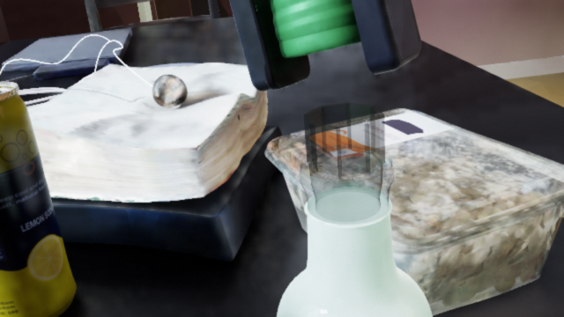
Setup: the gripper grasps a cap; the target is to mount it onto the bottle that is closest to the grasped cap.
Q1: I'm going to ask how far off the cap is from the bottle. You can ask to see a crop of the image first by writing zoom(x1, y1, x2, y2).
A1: zoom(250, 0, 450, 200)
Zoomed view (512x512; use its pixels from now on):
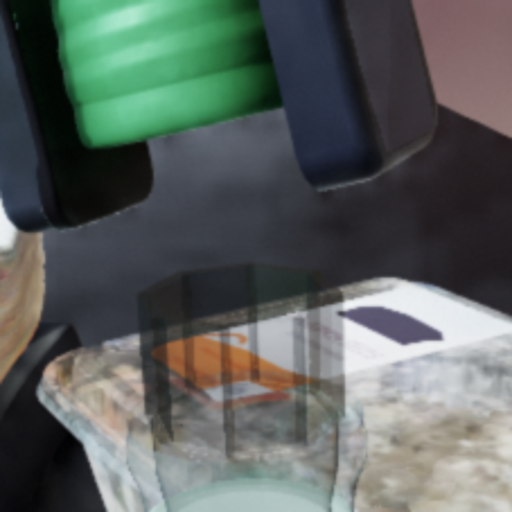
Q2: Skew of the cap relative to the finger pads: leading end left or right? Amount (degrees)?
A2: Left, 2°
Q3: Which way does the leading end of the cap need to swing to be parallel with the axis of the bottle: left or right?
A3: Left
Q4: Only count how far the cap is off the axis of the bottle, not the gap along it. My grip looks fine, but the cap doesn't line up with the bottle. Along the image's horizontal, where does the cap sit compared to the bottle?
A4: To the left of it.
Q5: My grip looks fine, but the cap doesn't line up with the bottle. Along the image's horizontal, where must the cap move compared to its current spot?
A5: To the right of it.
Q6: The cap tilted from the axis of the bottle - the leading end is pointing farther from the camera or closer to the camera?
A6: Closer
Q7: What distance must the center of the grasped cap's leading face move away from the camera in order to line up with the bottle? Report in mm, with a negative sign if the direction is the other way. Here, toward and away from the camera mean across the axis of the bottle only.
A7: -1.7
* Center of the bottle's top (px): [237, 292]
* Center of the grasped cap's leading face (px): [208, 122]
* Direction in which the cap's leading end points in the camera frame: [0.22, 0.95, 0.21]
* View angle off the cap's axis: 88°
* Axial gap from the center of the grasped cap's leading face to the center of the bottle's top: 17.3 mm
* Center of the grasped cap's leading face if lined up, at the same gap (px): [229, 124]
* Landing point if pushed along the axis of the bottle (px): [217, 289]
